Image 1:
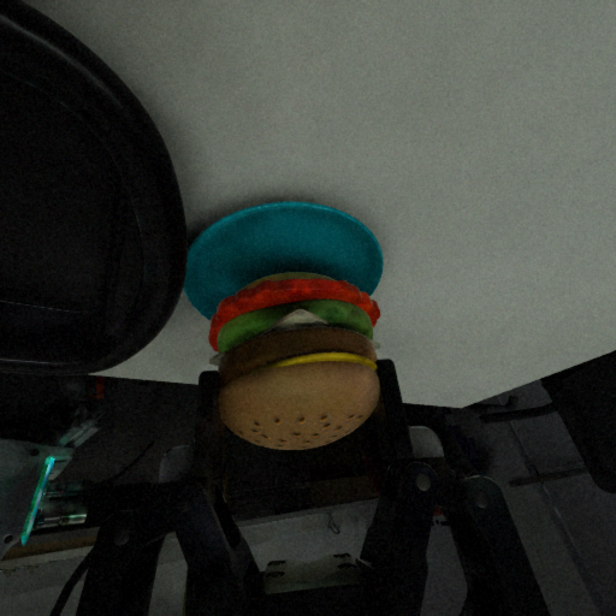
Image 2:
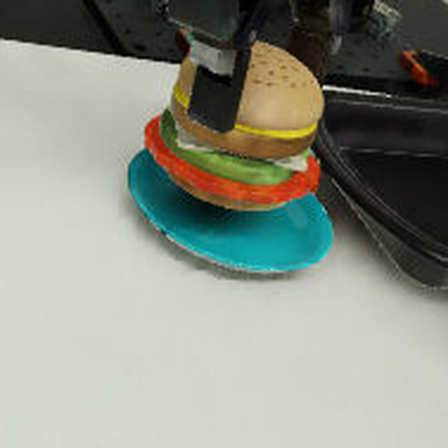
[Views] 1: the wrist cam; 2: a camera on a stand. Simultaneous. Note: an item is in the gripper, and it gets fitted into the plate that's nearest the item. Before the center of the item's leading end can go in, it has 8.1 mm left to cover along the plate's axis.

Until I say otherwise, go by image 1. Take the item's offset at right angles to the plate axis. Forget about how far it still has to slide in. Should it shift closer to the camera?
Yes

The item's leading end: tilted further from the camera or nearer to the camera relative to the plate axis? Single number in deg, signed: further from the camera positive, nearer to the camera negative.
-4.7

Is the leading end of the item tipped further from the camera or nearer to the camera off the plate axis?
nearer
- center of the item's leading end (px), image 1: [287, 306]
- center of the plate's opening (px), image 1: [286, 286]
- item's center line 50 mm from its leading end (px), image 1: [298, 406]
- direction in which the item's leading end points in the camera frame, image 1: [-0.13, -0.86, 0.50]
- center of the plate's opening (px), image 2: [230, 198]
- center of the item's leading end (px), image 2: [226, 176]
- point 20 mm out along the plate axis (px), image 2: [243, 162]
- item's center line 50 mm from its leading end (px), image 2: [252, 80]
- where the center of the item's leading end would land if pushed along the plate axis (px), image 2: [221, 191]
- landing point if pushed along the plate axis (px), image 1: [285, 294]

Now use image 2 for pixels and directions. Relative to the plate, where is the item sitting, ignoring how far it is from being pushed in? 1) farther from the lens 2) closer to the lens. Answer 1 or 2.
1
